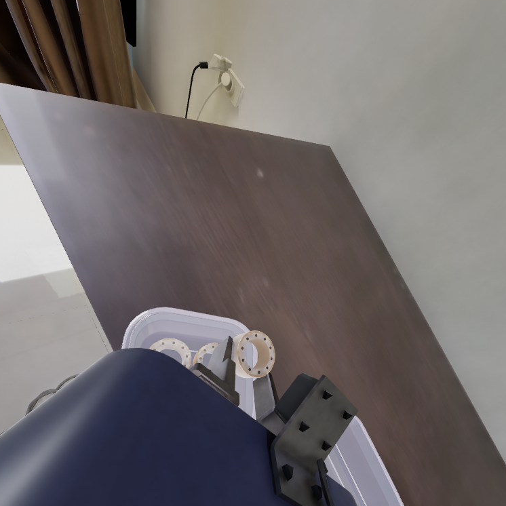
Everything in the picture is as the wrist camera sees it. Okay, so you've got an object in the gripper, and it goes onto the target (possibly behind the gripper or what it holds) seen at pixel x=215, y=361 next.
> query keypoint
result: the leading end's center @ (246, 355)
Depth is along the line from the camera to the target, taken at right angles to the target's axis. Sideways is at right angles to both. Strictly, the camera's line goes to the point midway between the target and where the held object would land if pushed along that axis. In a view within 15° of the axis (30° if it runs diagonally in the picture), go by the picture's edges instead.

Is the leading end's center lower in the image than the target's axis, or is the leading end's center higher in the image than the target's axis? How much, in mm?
10.8 mm lower
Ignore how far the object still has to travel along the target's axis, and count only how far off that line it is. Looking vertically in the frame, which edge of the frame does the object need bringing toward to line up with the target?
The top edge
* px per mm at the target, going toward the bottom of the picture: 0.9
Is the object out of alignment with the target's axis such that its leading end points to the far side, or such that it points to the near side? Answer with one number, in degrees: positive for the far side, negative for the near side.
-5
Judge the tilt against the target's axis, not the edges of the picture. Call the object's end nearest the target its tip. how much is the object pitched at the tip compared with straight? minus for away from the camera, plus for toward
+5°
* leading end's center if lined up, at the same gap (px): (228, 351)
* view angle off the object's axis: 33°
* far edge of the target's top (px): (231, 352)
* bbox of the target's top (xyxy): [195, 342, 233, 380]
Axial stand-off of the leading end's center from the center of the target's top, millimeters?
Can't tell exactly from this far: roughly 24 to 48 mm. A closer look would help.
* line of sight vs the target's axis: 18°
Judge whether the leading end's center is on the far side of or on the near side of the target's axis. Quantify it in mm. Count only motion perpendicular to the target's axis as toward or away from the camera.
13.1 mm to the far side
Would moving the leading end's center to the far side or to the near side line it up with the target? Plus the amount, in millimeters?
13.1 mm to the near side
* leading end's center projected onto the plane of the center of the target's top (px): (230, 363)
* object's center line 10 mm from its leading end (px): (252, 354)
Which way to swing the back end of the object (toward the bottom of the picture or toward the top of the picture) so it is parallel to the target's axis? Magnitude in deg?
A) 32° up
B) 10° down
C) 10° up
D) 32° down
C
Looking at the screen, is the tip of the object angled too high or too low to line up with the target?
Too high
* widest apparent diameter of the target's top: 38 px
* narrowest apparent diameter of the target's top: 37 px
